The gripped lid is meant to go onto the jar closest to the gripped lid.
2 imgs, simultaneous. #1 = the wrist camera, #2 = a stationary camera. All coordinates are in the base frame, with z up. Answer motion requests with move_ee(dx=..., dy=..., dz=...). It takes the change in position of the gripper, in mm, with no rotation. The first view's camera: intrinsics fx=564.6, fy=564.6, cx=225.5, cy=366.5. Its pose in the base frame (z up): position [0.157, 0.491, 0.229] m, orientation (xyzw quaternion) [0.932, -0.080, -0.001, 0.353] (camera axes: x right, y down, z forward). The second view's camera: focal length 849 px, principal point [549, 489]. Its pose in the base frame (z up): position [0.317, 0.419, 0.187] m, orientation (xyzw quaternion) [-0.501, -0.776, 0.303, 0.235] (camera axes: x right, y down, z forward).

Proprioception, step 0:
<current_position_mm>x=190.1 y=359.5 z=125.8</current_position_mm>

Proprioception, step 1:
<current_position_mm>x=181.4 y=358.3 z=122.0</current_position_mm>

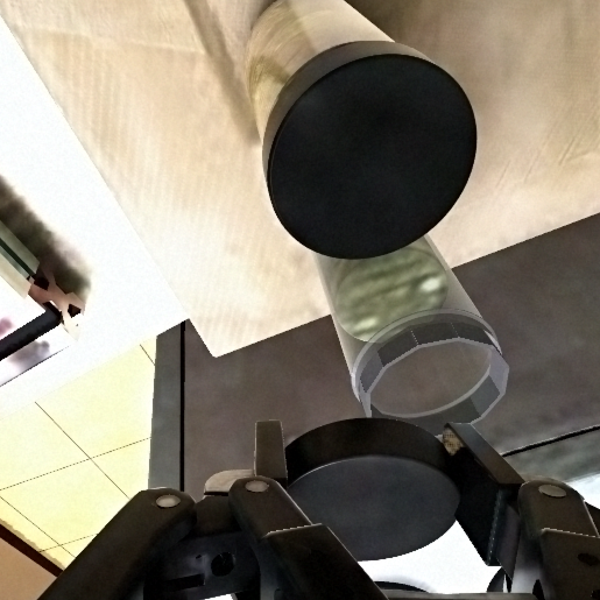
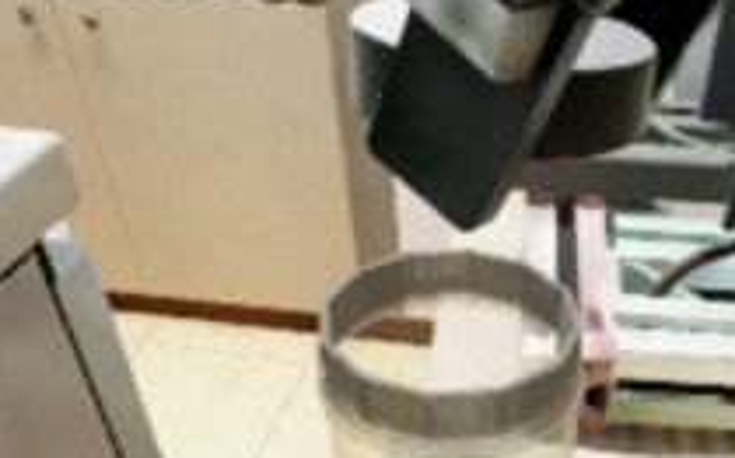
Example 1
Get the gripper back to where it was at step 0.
move_ee(dx=8.7, dy=1.2, dz=3.8)
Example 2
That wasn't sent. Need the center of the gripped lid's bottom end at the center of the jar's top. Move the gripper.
move_ee(dx=29.0, dy=5.1, dz=-23.4)
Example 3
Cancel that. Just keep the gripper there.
move_ee(dx=0.0, dy=0.0, dz=0.0)
